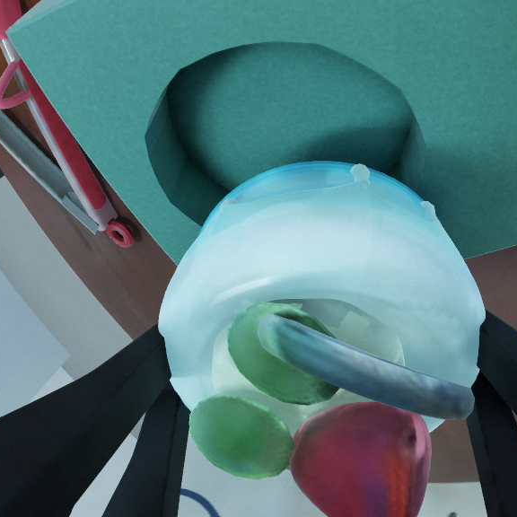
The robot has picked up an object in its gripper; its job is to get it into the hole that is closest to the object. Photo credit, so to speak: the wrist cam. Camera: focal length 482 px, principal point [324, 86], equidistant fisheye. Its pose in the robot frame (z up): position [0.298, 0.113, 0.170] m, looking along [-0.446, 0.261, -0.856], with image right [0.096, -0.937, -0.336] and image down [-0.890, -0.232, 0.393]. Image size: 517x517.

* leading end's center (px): [322, 283]
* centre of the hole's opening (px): [283, 167]
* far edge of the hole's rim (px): [282, 254]
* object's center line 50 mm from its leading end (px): [322, 437]
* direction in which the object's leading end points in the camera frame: [0.00, -0.17, 0.99]
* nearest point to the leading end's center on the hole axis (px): [277, 220]
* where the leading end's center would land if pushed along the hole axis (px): [323, 232]
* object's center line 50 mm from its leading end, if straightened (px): [319, 478]

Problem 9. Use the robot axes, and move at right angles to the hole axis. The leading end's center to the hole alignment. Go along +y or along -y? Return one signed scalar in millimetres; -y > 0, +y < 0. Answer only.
-10.4

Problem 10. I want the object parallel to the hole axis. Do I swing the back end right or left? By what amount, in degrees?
right, 1°

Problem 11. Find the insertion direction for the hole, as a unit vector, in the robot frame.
[0.11, 0.33, -0.94]

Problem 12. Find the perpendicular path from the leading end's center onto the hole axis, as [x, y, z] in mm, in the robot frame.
[23.2, 10.4, 6.4]

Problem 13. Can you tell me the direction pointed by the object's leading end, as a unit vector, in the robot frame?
[-0.29, 0.30, -0.91]

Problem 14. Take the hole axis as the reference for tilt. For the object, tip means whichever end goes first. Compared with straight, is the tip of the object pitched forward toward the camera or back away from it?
The tip is pitched back away from the camera.

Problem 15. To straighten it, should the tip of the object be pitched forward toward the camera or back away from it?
The tip should be pitched forward toward the camera.

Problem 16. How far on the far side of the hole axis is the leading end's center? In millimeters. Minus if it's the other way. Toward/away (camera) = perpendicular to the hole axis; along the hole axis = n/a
23.7
